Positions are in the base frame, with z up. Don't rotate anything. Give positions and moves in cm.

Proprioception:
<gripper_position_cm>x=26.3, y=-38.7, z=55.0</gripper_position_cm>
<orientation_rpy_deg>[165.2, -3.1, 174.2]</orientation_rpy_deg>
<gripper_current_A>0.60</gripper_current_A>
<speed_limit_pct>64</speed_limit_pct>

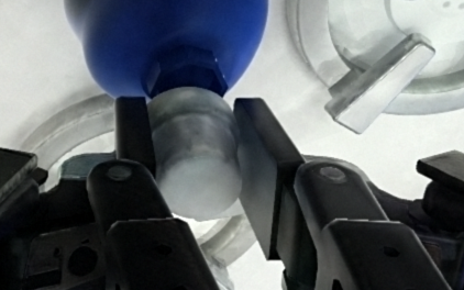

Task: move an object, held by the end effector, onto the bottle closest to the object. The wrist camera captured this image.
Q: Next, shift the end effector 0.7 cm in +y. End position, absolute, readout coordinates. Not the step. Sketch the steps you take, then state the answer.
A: Now at x=26.3, y=-38.7, z=55.0
Move by x=0.0, y=0.7, z=0.0
x: 26.3 + 0.0 = 26.3
y: -38.7 + 0.7 = -38.0
z: 55.0 + 0.0 = 55.0
Answer: x=26.3, y=-38.0, z=55.0
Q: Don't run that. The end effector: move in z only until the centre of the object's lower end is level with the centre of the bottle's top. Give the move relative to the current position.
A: x=0.0, y=0.0, z=-0.6
